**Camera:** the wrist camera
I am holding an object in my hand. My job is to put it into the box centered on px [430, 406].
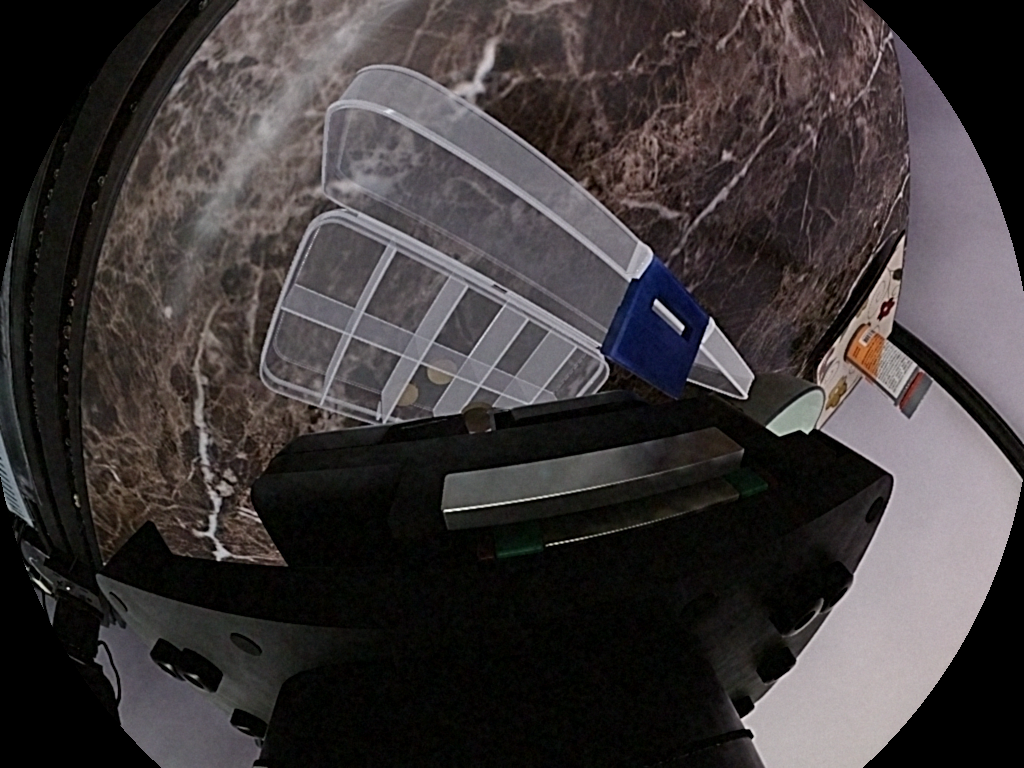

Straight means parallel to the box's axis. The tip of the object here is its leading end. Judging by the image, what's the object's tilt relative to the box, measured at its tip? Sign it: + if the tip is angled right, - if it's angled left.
9.9°
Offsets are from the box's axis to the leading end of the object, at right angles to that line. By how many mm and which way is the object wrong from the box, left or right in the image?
16 mm right
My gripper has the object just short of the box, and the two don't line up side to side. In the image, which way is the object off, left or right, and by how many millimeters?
Right, 16 mm
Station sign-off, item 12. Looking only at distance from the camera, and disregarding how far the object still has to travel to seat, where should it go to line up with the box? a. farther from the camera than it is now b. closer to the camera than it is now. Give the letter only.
a
